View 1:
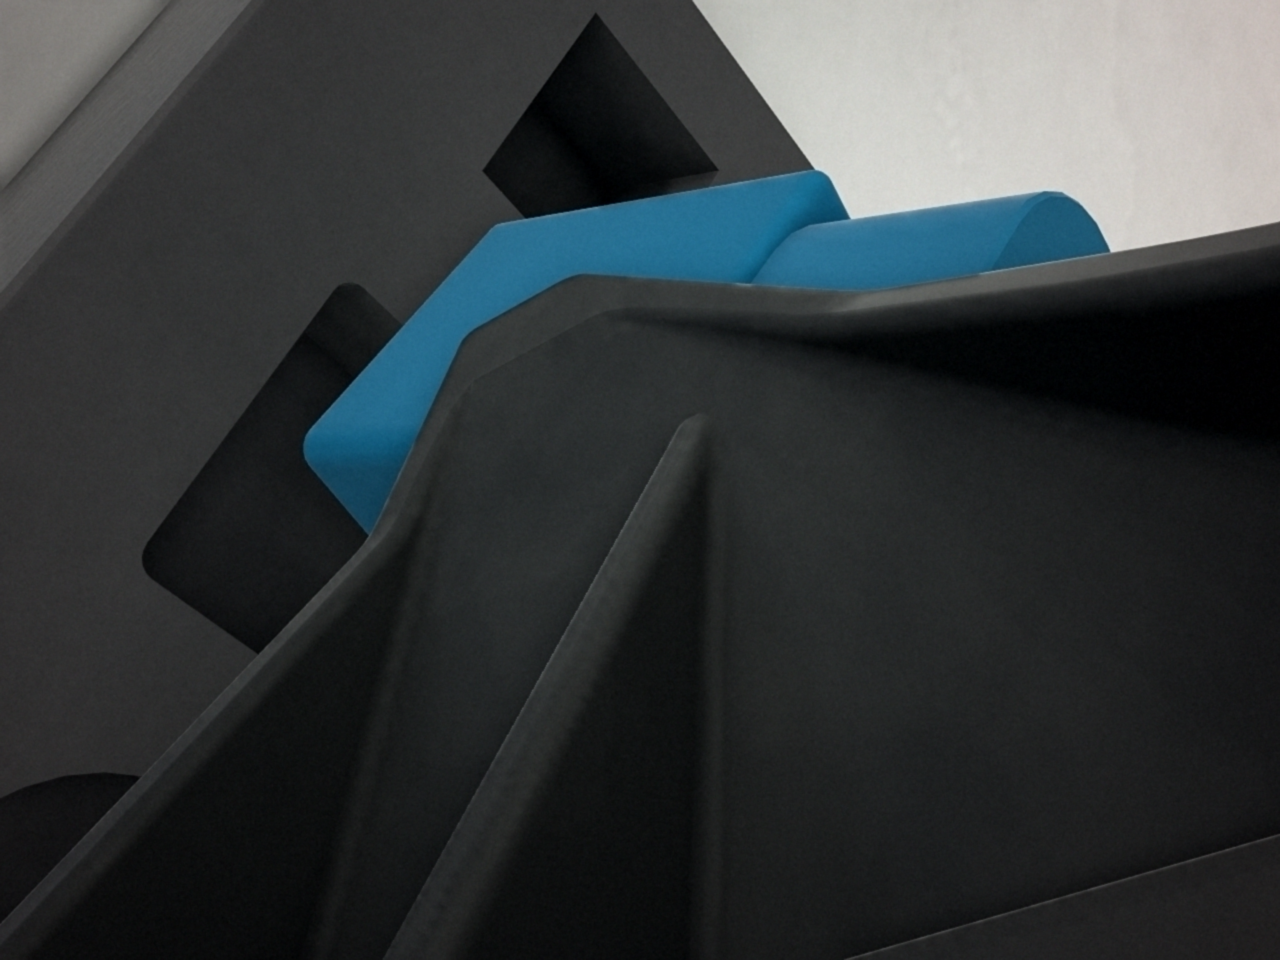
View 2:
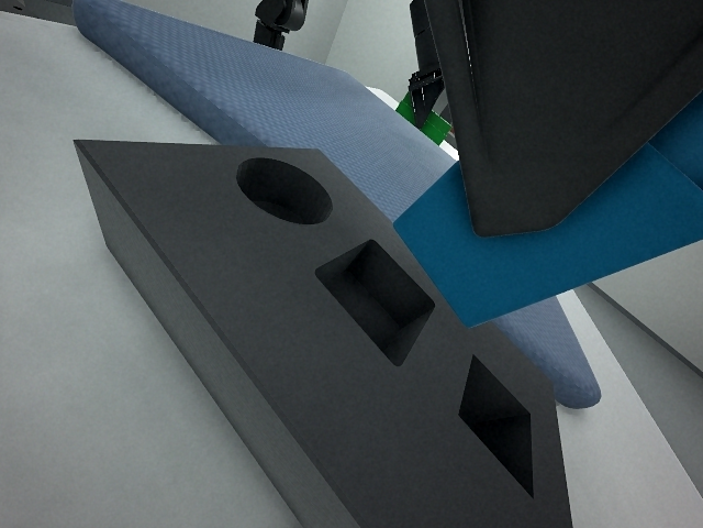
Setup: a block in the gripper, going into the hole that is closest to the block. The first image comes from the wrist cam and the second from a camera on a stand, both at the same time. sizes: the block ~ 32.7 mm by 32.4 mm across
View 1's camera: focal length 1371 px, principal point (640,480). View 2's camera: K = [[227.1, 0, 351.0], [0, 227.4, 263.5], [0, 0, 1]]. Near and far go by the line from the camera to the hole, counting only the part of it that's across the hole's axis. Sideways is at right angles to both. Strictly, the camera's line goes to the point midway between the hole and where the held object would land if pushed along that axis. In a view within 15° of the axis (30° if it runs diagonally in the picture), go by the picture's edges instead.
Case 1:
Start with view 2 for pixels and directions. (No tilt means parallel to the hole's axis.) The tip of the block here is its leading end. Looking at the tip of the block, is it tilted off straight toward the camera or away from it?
Away

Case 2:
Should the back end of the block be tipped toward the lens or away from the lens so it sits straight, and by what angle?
Away from the lens, 2°

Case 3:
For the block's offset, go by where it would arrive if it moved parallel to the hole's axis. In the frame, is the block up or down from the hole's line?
It's down from the line in the frame.

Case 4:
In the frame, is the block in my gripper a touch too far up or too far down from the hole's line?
down

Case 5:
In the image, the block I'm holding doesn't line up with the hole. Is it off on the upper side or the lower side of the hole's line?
lower

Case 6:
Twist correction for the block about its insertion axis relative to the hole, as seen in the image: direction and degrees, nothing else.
counterclockwise 9°

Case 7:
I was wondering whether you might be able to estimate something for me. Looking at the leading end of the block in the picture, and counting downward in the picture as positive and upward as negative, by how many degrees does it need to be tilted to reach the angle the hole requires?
+5°

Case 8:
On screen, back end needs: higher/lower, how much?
Higher, 5°

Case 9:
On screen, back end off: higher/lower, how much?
Lower, 5°

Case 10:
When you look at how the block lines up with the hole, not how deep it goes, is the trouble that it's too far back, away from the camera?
Yes

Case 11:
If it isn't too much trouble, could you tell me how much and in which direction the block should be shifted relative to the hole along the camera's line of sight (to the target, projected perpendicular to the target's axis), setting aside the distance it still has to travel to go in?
5.0 mm toward the camera
